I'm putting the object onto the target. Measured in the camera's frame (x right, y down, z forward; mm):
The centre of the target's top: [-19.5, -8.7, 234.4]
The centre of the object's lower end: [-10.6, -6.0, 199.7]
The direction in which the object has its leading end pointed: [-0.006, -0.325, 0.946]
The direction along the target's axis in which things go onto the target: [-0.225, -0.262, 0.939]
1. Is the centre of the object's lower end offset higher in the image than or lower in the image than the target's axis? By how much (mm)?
Higher, 6.7 mm

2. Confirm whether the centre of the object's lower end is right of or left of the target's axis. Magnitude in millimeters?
Right, 1.0 mm

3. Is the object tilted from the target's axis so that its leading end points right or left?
Right

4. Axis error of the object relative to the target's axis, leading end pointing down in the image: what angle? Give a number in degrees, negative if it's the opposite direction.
-3
